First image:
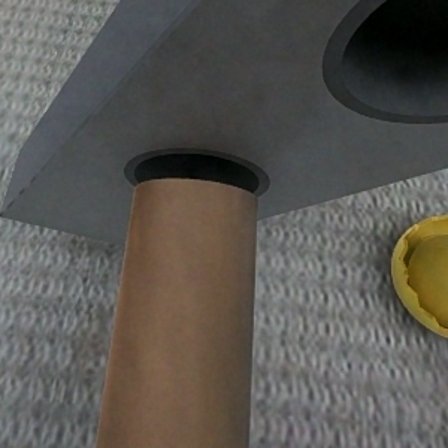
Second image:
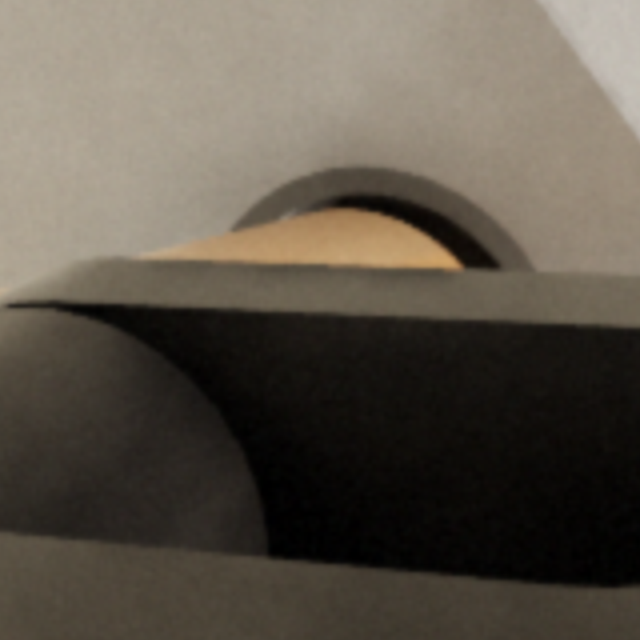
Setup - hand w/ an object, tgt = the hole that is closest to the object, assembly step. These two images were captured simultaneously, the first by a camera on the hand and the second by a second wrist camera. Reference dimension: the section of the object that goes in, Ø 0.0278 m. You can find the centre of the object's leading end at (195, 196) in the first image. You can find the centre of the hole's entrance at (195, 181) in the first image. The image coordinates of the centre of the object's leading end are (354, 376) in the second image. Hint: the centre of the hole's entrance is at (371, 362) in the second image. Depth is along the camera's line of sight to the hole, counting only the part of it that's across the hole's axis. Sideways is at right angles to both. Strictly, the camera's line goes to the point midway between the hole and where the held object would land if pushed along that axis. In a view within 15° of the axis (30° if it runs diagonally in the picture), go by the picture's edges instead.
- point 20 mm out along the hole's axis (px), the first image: (187, 270)
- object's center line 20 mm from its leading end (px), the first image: (186, 289)
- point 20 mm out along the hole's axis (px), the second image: (270, 424)
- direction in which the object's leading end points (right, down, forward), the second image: [0.60, -0.15, 0.78]
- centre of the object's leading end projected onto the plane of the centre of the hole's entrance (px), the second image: (371, 365)
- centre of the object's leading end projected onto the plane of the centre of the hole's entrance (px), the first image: (196, 181)

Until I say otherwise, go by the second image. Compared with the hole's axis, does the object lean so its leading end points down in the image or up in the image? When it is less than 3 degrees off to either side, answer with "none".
down

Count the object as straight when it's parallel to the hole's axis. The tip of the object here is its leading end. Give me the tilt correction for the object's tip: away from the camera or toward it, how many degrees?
Away from the camera, 4°

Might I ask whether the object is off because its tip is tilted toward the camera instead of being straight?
Yes
